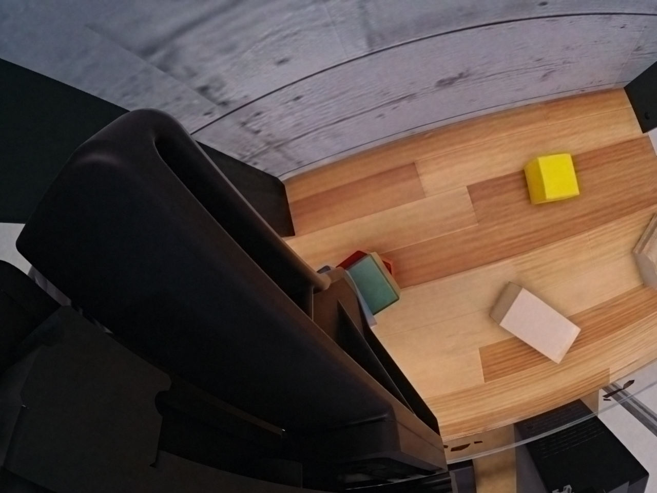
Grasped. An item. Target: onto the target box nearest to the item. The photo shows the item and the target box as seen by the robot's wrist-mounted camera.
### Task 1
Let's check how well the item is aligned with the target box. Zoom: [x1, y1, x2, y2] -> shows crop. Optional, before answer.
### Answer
[250, 190, 440, 380]
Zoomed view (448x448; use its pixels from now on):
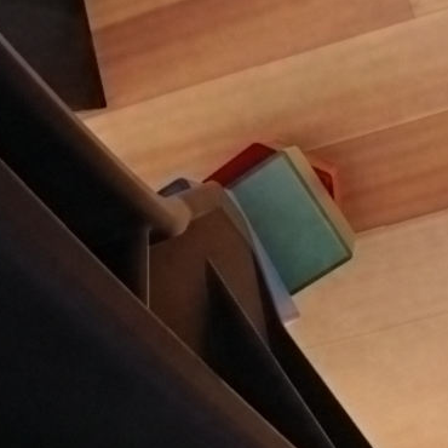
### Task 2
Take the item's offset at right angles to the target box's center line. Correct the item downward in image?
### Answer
No
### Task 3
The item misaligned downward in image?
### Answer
Yes
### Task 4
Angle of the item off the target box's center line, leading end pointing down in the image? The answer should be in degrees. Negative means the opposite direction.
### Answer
10
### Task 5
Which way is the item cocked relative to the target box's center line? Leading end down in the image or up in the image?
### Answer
down
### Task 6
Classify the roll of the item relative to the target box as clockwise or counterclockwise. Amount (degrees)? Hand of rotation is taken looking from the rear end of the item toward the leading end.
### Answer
1° clockwise
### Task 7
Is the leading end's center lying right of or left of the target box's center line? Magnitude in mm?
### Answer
9 mm left
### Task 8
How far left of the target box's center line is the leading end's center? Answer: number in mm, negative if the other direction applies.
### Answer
9
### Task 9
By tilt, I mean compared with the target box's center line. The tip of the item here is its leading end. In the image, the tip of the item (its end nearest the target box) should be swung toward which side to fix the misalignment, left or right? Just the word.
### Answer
left
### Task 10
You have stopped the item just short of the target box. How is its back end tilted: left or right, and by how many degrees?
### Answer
Left, 7°
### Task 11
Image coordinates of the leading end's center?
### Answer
(209,285)
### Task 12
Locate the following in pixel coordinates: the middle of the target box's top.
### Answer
(263,238)
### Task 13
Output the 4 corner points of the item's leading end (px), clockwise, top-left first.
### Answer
(123,255), (231,187), (303,316), (187,380)
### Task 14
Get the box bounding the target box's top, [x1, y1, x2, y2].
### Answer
[174, 147, 355, 326]
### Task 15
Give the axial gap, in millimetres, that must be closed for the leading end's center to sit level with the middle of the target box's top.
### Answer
Can't tell exactly from nearly end-on: probably 10 to 27 mm. A look from the side would settle it.
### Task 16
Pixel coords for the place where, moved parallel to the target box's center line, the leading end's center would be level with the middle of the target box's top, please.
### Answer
(221,273)
